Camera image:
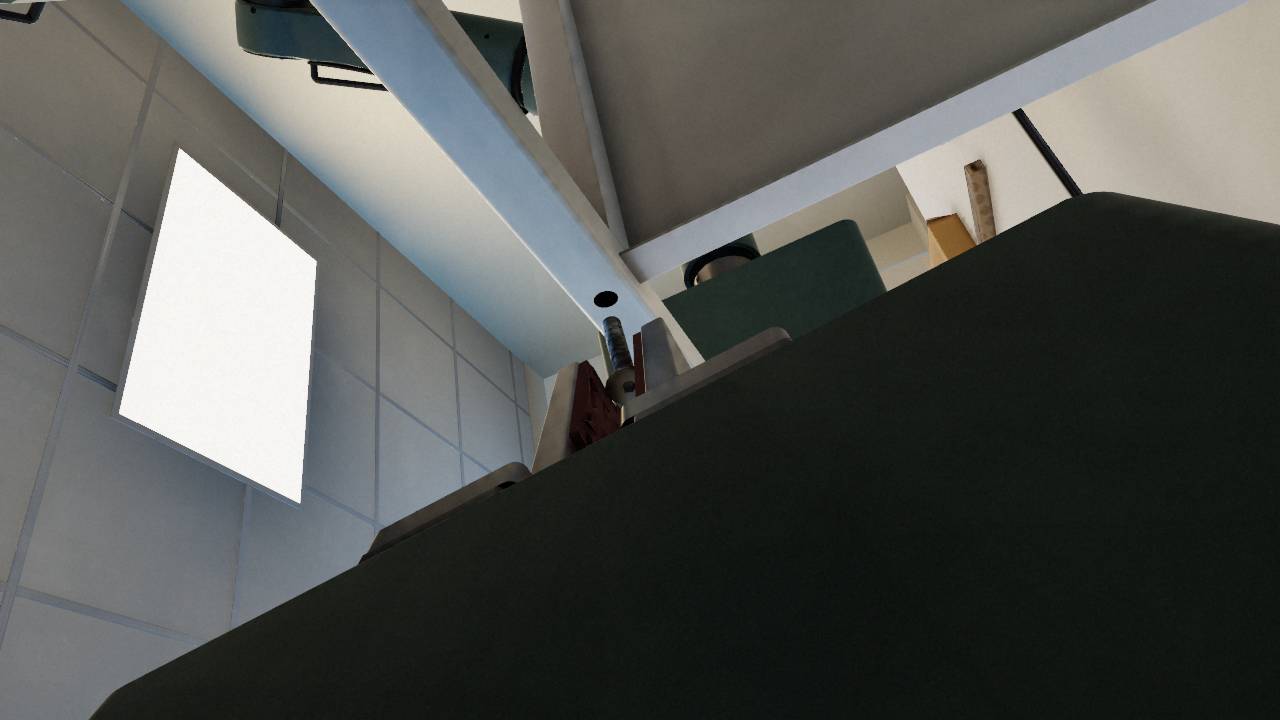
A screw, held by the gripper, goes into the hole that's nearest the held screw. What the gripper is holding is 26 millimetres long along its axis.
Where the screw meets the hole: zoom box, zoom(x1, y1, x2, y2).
zoom(510, 200, 730, 420)
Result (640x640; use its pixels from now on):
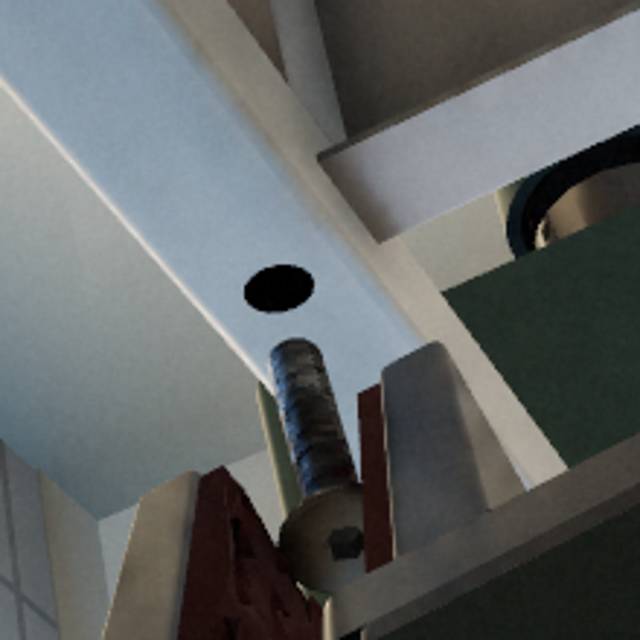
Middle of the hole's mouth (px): [279, 288]
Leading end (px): [293, 357]
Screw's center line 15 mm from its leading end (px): [322, 461]
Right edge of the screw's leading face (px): [321, 351]
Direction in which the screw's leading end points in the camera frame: [-0.18, -0.59, 0.79]
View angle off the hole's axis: 48.5 deg
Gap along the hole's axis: 11.4 mm
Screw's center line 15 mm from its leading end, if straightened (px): [322, 497]
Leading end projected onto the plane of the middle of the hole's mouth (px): [273, 260]
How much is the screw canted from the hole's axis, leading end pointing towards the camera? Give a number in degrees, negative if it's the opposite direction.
-15.4
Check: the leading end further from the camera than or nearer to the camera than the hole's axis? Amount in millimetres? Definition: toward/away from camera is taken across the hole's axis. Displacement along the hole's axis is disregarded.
3.9 mm nearer
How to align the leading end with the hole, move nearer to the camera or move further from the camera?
Further
